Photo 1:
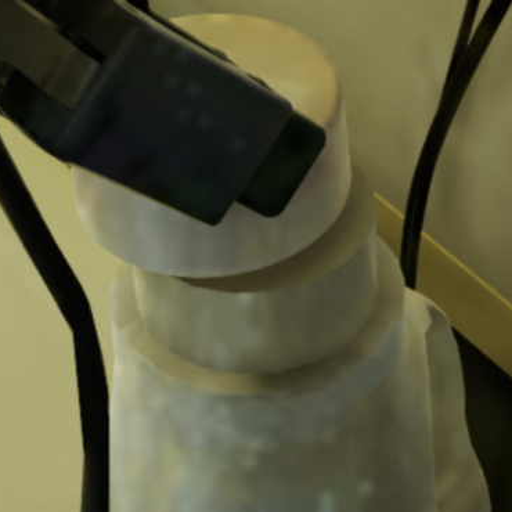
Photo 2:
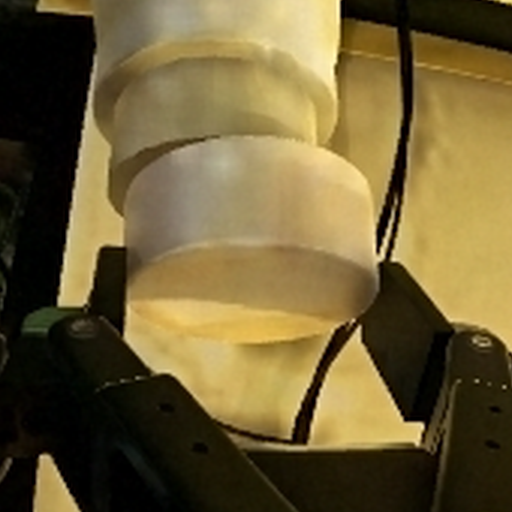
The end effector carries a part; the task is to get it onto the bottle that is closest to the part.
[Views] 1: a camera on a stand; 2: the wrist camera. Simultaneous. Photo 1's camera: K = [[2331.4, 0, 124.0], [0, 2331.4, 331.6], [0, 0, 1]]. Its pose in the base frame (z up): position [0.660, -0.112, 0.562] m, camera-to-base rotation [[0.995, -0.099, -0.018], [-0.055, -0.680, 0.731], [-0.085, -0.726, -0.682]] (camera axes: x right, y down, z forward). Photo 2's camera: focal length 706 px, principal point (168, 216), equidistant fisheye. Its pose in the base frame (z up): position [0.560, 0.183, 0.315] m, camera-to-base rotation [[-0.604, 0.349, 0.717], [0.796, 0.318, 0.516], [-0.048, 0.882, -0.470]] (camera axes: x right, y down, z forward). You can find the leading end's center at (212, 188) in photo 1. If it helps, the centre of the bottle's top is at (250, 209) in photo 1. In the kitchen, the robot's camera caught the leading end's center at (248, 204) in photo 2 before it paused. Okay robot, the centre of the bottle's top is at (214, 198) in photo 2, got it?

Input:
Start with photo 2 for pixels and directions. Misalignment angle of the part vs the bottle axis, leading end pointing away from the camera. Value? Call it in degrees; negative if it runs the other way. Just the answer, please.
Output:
1
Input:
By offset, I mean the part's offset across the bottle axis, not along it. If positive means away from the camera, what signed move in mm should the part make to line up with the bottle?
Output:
+2.9 mm
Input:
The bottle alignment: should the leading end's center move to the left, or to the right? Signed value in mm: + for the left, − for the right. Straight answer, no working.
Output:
8.7
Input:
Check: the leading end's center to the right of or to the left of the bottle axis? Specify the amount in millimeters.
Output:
8.7 mm right
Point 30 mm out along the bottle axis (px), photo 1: (244, 102)
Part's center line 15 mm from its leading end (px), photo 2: (249, 258)
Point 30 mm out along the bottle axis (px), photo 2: (211, 307)
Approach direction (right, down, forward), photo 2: [0.05, -0.88, 0.47]
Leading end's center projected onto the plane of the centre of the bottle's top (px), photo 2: (248, 192)
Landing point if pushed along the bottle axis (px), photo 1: (213, 199)
